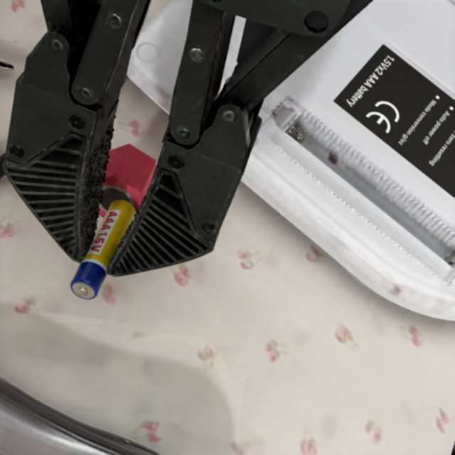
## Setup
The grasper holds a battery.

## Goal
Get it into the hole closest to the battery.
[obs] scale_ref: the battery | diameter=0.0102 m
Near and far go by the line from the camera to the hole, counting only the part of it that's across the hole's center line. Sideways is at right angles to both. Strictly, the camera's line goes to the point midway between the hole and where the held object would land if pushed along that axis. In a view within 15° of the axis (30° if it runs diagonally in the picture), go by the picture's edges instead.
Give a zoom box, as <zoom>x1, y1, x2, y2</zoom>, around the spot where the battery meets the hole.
<zoom>70, 170, 180, 280</zoom>
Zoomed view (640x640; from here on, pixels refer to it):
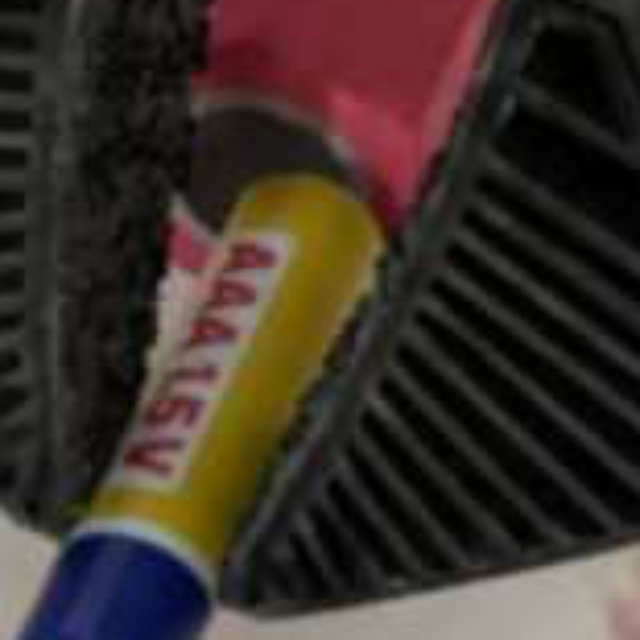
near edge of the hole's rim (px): (291, 119)
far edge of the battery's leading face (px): (290, 271)
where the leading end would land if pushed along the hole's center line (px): (324, 203)
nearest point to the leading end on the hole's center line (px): (250, 205)

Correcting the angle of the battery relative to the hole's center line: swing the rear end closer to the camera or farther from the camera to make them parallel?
closer

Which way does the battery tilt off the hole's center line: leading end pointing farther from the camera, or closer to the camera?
closer
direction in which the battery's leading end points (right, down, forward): [0.22, -0.67, 0.71]
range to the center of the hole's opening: 29.2 cm

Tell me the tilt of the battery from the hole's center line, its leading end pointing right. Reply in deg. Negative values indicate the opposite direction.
1
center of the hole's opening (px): (261, 183)

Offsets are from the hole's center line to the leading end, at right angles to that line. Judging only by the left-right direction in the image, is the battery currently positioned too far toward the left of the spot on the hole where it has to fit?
No

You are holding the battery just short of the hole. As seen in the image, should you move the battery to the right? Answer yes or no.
No
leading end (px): (313, 225)
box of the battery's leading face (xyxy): [240, 166, 387, 282]
